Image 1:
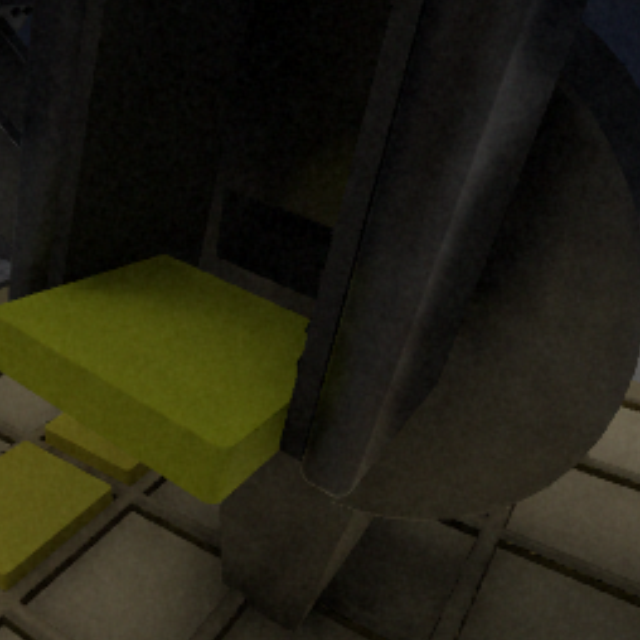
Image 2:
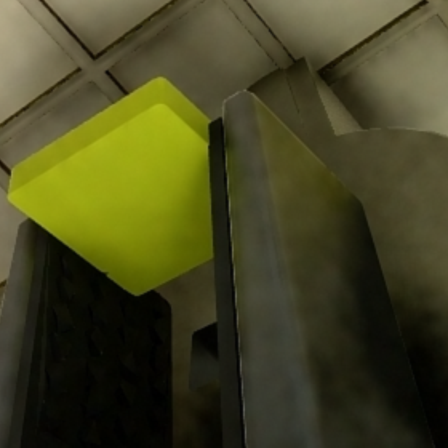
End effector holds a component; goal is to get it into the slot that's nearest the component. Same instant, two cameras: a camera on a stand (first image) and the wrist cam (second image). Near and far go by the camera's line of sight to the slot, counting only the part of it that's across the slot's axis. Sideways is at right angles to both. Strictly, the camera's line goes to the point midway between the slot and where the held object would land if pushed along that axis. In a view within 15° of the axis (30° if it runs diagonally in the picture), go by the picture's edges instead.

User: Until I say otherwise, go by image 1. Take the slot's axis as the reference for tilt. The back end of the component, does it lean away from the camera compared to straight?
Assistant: No
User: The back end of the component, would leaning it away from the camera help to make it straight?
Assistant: Yes
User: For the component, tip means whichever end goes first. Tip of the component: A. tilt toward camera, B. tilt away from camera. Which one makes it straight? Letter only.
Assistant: A
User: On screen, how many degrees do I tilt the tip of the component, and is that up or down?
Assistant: 4°, up
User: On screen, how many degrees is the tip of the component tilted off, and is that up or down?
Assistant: 4°, down
